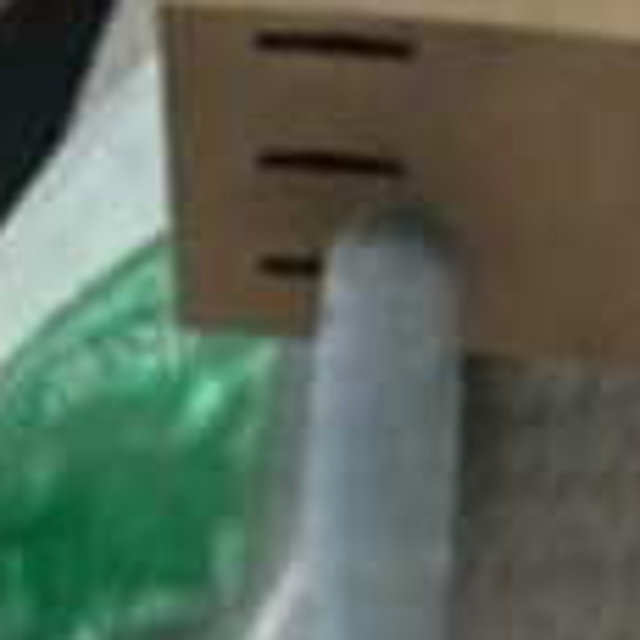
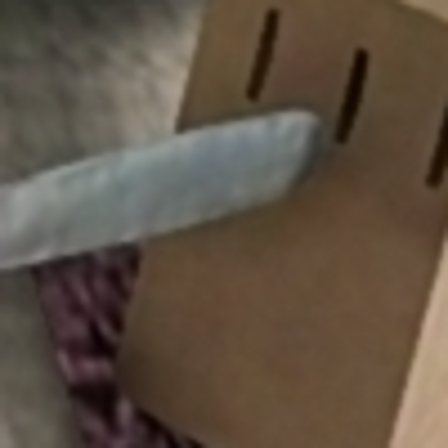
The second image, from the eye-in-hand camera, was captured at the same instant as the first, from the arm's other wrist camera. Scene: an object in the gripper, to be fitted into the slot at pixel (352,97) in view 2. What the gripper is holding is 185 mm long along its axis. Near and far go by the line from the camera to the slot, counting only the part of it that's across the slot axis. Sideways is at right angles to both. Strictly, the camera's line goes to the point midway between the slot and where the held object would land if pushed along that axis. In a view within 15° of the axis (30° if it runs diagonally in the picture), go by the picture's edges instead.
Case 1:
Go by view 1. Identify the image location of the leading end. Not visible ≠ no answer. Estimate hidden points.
(397, 202)
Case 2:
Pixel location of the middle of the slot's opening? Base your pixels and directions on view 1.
(331, 162)
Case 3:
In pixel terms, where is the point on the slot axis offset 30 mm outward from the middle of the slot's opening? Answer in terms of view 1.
(303, 409)
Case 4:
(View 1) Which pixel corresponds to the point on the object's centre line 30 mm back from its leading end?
(380, 490)
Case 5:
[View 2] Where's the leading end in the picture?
(323, 145)
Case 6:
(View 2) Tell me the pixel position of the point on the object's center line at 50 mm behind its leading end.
(54, 214)
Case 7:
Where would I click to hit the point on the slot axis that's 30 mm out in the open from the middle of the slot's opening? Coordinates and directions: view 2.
(238, 145)
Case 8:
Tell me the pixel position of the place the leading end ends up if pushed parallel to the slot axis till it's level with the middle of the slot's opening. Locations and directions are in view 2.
(338, 139)
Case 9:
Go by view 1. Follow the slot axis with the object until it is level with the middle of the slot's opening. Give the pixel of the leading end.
(400, 171)
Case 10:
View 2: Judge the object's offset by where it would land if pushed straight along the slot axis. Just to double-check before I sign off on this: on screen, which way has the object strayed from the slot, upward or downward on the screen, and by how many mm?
Downward, 4.4 mm
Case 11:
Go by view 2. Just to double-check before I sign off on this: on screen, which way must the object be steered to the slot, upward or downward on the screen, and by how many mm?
Upward, 4.4 mm
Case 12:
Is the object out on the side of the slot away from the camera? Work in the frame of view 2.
Yes
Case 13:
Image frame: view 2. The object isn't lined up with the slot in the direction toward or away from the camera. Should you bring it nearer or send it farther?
Nearer
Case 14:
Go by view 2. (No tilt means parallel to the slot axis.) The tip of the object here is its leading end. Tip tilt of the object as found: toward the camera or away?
As found, the tip is tilted 8° toward the camera.
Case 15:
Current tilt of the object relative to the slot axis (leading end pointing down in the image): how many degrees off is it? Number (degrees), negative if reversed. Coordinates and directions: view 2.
6
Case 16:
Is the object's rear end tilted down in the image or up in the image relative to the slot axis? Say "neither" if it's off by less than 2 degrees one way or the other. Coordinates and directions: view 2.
up
